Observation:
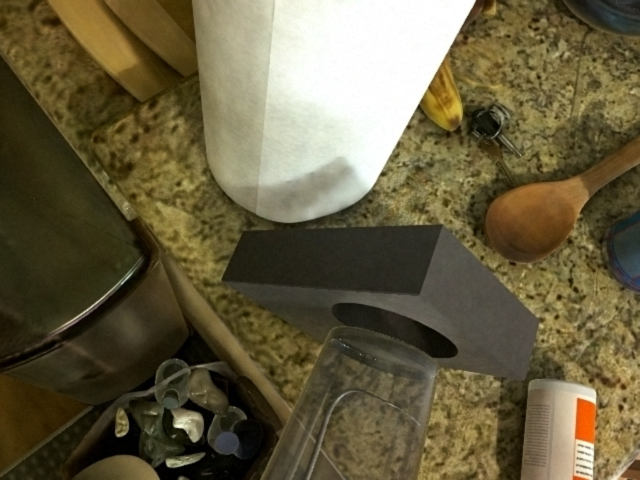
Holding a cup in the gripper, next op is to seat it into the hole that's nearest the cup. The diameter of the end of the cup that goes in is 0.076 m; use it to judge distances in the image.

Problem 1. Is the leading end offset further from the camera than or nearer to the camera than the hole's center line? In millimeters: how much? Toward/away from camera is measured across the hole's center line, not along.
Can't tell exactly from this view: somewhere between 1.0 mm further and 12.0 mm further. I'd look again from closer, or from another side.
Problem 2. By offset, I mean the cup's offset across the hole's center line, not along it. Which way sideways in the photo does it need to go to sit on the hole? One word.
right
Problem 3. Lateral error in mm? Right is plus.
-1.6 mm
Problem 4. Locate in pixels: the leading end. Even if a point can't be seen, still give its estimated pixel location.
[384, 347]
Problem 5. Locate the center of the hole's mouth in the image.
[392, 331]
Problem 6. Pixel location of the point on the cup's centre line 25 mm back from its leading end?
[372, 386]
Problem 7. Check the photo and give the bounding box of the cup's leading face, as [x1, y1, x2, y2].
[331, 324, 439, 369]
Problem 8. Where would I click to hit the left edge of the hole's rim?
[330, 309]
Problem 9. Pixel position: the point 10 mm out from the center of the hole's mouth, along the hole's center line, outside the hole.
[387, 346]
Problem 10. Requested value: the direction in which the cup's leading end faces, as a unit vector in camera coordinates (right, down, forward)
[0.34, -0.88, 0.34]
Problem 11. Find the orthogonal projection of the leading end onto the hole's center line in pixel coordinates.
[387, 347]
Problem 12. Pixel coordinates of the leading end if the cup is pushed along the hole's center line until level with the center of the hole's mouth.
[389, 332]
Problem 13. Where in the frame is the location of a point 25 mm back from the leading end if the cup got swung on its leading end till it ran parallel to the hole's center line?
[371, 386]
